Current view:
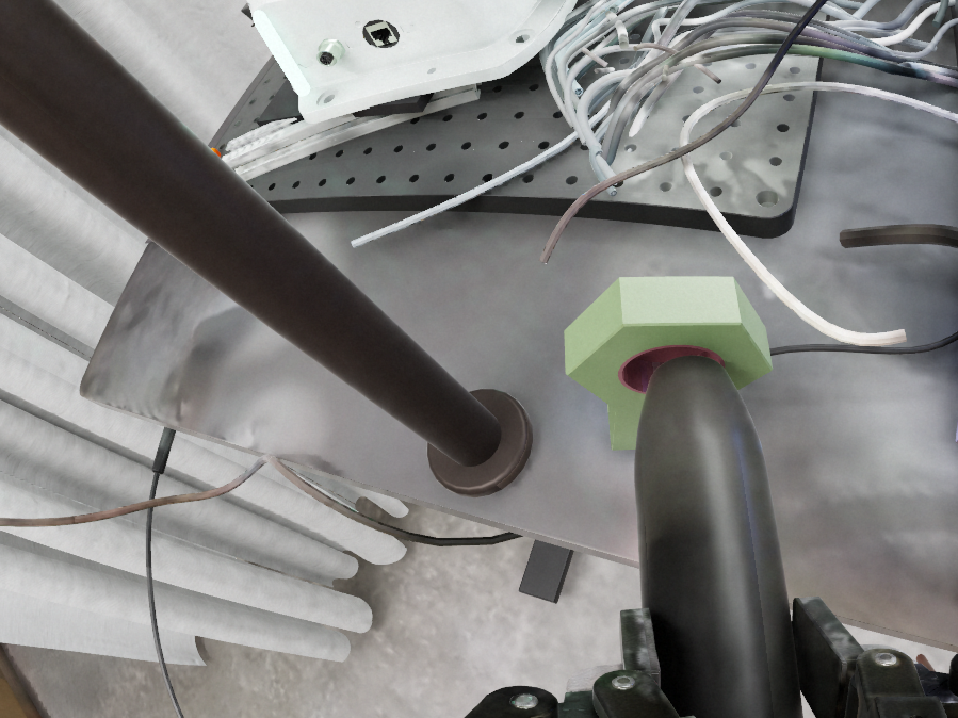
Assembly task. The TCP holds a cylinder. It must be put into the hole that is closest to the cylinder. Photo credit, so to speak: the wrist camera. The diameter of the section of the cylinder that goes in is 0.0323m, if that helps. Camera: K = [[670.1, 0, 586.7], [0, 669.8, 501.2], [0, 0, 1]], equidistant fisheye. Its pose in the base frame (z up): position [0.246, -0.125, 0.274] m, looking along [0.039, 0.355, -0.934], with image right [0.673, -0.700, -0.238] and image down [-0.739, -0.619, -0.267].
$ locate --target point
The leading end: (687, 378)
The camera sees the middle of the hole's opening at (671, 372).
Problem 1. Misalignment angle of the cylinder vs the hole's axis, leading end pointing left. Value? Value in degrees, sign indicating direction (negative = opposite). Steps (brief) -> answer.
Leading end at (687, 378)
50 mm back along its center line: (705, 518)
If it were straight, that would be at (703, 530)
The difference has a component of 2.8 px right
At about 3.46 px/mm, that's 2.8 / 3.46 = 0.8 mm
Its rear end leans asin(0.8 / 50) = 1° that way, so its leading end points left
Answer: 1
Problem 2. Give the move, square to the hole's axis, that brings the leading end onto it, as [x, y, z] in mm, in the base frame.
[-3.7, 3.6, -2.1]
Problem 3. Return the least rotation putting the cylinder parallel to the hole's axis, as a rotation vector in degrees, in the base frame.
[8, -8, -2]
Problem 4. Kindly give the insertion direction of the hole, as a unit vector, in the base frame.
[0.69, 0.72, 0.00]
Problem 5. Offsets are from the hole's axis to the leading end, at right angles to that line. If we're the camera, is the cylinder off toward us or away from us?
toward us
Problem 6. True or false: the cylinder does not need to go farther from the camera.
False
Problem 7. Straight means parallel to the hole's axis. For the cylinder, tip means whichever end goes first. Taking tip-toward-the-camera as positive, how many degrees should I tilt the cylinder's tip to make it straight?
11 degrees
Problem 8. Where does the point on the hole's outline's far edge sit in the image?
(674, 393)
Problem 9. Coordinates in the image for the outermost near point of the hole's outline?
(668, 347)
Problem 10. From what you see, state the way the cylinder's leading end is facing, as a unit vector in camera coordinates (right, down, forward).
[-0.02, -0.88, 0.47]
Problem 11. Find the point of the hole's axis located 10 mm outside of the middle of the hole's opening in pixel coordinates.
(674, 399)
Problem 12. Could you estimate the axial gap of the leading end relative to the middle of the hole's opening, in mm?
4.0 mm
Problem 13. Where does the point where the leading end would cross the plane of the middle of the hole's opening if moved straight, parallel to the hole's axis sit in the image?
(686, 367)
